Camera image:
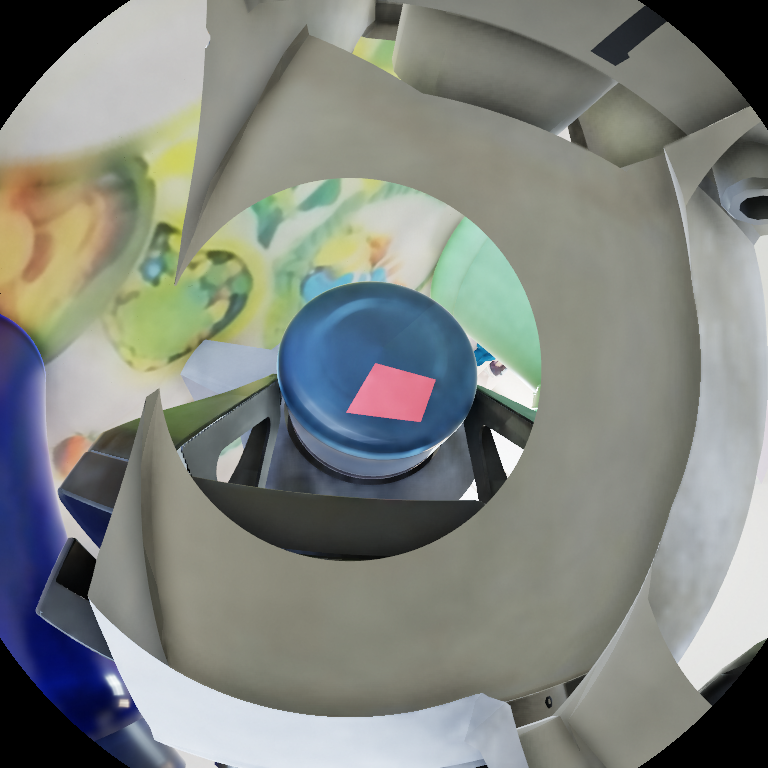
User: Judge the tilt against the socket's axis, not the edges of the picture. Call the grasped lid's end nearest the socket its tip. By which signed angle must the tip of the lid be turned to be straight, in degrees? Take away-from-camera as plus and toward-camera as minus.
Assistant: -8°
